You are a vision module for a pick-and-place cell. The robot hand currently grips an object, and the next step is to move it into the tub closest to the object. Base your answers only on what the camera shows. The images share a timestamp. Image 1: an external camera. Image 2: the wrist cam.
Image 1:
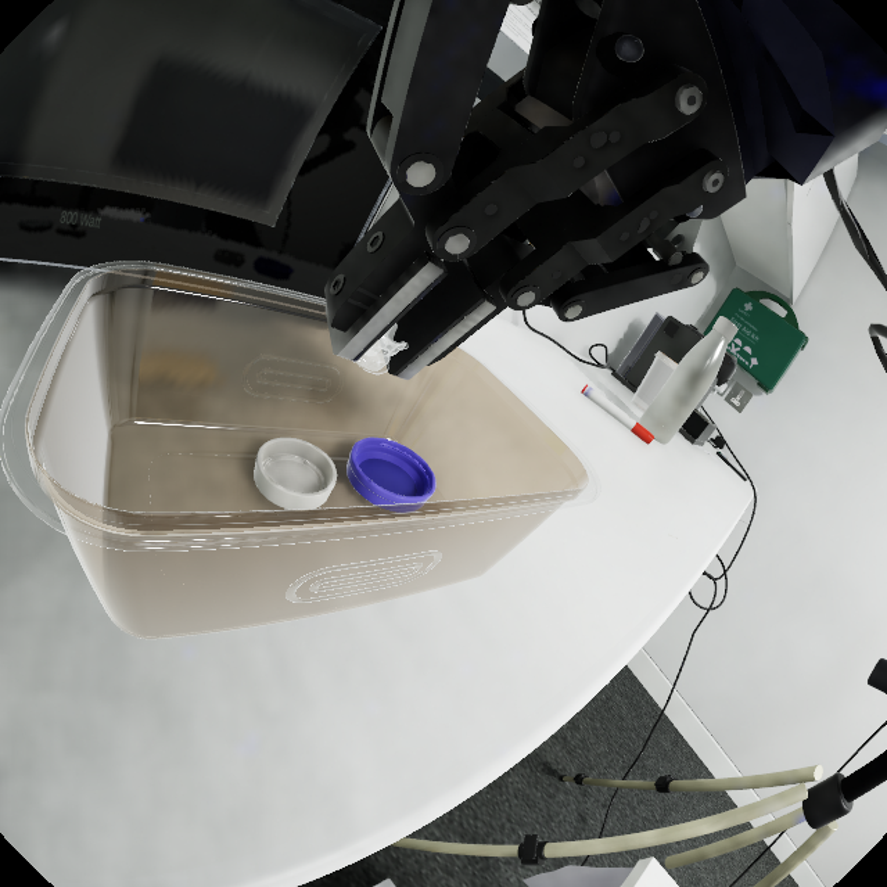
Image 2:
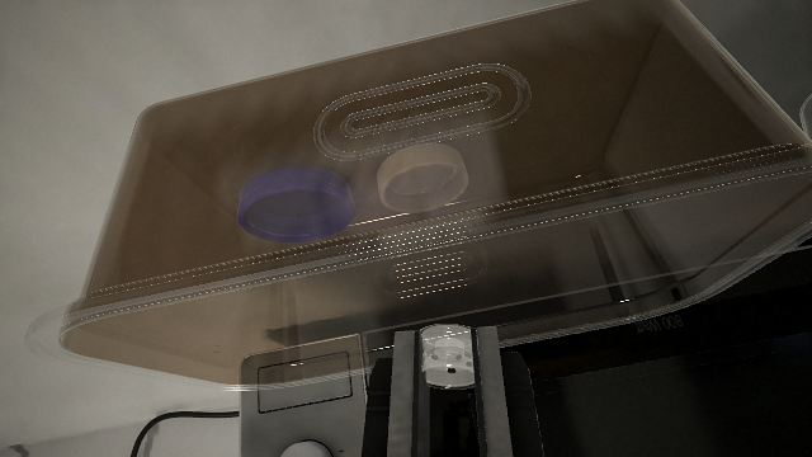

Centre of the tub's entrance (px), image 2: [447, 321]
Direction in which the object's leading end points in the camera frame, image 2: [0.08, -0.80, 0.60]
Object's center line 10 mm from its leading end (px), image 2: [448, 371]
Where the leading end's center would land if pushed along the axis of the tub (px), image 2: [447, 325]
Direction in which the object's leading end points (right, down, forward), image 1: [-0.70, 0.58, 0.41]
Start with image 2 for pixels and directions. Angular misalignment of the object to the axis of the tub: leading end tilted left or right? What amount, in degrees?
Right, 12°
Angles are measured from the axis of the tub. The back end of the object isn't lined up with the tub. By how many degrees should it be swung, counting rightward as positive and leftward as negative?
+12°
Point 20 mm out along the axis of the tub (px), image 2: [463, 398]
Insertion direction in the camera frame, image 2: [-0.16, -0.89, 0.43]
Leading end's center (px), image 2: [449, 336]
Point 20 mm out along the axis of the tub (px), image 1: [390, 307]
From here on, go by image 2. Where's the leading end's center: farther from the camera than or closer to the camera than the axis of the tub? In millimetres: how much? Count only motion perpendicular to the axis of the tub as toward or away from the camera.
Farther, 4.7 mm
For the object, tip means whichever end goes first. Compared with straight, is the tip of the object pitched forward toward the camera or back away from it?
The tip is pitched back away from the camera.
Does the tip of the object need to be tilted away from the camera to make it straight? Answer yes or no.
no
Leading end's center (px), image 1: [360, 352]
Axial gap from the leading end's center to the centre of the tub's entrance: 3.1 mm
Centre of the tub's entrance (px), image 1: [361, 368]
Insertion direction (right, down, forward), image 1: [-0.47, 0.76, 0.44]
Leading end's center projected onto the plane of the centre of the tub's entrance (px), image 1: [356, 360]
